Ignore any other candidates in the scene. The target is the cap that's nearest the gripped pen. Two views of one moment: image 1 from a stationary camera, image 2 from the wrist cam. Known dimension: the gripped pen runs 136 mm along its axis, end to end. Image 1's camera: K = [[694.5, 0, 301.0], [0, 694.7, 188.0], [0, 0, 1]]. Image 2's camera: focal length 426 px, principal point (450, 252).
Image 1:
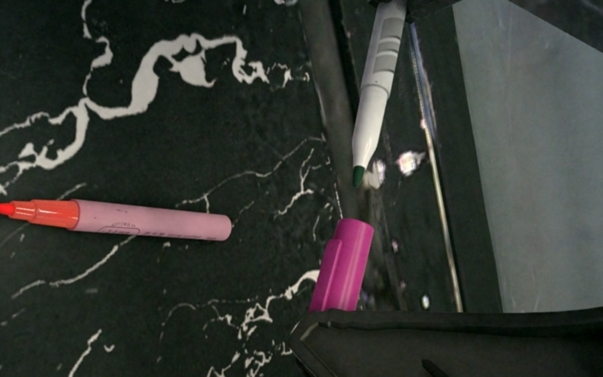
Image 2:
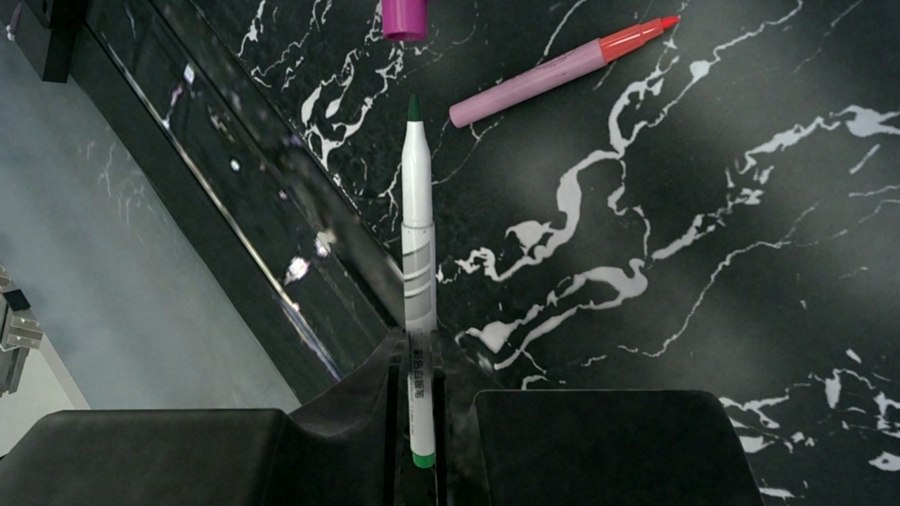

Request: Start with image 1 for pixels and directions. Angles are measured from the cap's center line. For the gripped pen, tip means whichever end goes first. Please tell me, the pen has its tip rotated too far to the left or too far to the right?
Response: Too far to the right.
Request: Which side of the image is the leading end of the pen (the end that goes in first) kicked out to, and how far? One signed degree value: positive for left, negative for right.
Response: -3°
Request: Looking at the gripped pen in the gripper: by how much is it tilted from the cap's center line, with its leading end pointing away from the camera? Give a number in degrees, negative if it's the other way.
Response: -8
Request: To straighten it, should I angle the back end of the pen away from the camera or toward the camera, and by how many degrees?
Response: Toward the camera, 8 degrees
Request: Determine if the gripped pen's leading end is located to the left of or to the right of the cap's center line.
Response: Left
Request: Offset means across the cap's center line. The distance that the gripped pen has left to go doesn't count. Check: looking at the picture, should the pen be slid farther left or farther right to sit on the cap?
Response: Farther right
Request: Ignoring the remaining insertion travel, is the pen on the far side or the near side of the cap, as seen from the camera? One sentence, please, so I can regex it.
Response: It is on the far side.
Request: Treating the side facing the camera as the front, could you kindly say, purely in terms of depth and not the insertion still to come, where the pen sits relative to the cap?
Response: Behind it
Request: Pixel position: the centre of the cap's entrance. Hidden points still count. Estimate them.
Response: (355, 225)
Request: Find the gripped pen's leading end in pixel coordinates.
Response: (355, 187)
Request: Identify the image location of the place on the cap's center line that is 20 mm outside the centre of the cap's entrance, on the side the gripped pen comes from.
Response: (371, 164)
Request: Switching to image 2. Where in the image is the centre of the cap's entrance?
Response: (405, 36)
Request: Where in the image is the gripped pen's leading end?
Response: (414, 94)
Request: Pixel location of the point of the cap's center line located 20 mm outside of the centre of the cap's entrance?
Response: (408, 121)
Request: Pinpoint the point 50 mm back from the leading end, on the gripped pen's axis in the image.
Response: (419, 264)
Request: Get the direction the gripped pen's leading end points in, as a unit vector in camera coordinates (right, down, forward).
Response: [0.00, -0.91, -0.42]
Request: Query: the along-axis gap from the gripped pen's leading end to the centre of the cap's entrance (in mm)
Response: 12.9 mm
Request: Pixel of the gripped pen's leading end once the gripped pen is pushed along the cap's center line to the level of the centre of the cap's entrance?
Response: (412, 40)
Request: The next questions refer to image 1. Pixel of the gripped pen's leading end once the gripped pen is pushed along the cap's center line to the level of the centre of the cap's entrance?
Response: (345, 226)
